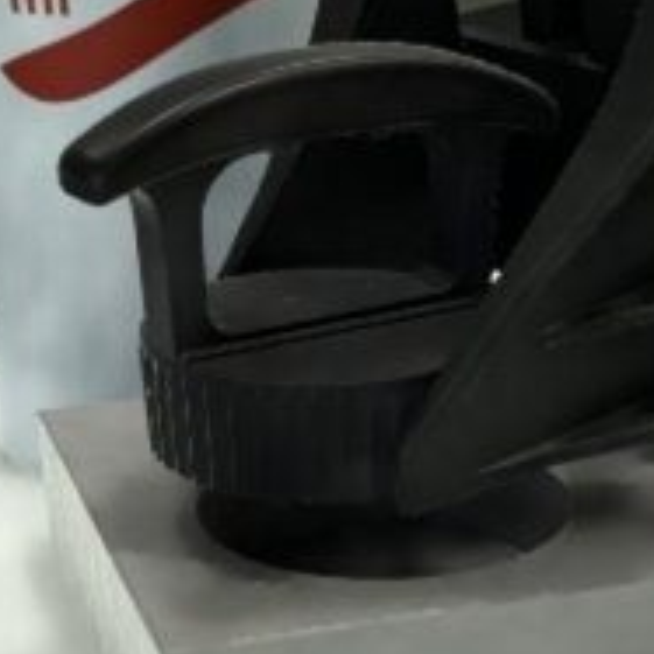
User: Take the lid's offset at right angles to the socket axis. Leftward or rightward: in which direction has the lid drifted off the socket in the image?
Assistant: Leftward
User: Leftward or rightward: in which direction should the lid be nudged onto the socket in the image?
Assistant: Rightward
